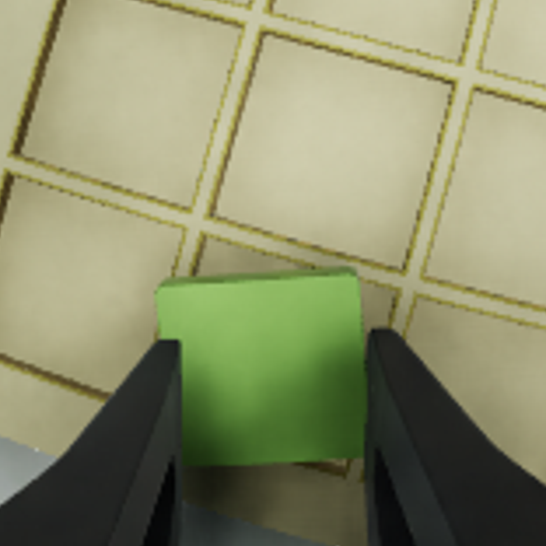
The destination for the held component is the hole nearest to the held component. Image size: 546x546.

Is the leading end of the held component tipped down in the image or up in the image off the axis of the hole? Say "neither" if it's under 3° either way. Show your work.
Leading end at (267, 364)
10 mm back along its center line: (261, 395)
If it were straight, that would be at (256, 379)
The difference has a component of 16.8 px down in the image
At about 8.26 px/mm, that's 16.8 / 8.26 = 2.0 mm
Its tail end leans asin(2.0 / 10) = 12° that way, so its leading end points up in the image
=> Up

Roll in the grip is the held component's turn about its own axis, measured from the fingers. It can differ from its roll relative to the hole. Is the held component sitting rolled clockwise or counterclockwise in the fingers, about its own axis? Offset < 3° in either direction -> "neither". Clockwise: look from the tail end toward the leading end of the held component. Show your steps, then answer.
Across its leading end, its midline runs from (170, 369) to (365, 357)
Square in the fingers, that would run from (169, 359) to (365, 367)
So it's rolled about 6° counterclockwise
=> Counterclockwise

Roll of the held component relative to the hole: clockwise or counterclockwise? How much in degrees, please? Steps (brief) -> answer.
Across its leading end, its midline runs from (170, 369) to (365, 357)
Matched to the hole, that would run from (172, 338) to (361, 388)
So it's rolled about 20° counterclockwise
=> 20° counterclockwise

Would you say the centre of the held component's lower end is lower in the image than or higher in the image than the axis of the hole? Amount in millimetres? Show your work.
Leading end at (267, 364), hole at (272, 356)
Gap along the axis ≈ 4.5 mm
Pushed straight in, it lands at (271, 358)
Its miss has a component of 1.8 px down in the image
Scale that way ≈ 7.38 px/mm
Offset = 1.8 / 7.38 = 0.2 mm
=> 0.2 mm lower
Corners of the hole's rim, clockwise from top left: (202, 235), (397, 291), (343, 473), (153, 415)
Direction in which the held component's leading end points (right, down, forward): [0.01, -0.07, 1.00]
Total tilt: 12°
